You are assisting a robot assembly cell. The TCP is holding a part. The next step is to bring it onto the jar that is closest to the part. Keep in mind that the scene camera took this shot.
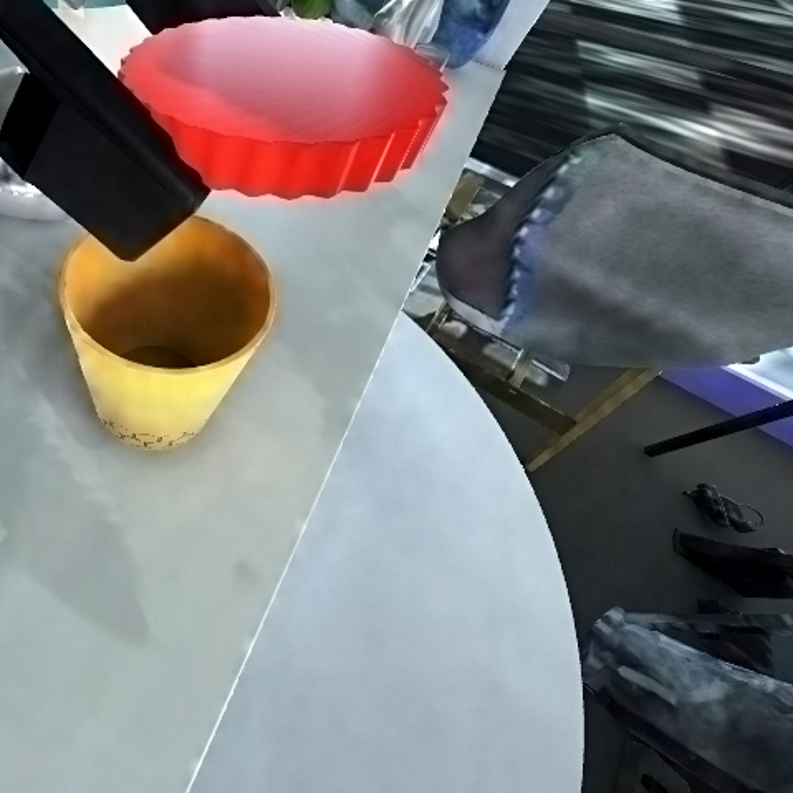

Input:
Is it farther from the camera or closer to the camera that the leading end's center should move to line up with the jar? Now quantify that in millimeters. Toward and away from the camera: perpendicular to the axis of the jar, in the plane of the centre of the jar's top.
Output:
Closer, 15.5 mm

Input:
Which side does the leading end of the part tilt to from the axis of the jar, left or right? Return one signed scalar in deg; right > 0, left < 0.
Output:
5.1

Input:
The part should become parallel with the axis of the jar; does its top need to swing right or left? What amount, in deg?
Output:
Right, 5.1 deg

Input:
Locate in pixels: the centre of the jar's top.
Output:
(169, 278)

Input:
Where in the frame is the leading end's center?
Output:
(266, 113)

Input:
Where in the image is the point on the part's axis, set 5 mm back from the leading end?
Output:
(272, 82)

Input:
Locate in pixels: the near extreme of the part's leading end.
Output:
(258, 200)

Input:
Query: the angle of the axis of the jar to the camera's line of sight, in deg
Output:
42.1 deg

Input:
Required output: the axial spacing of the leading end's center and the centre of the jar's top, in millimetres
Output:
29.3 mm

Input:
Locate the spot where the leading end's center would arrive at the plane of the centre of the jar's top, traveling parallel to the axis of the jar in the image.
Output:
(231, 239)
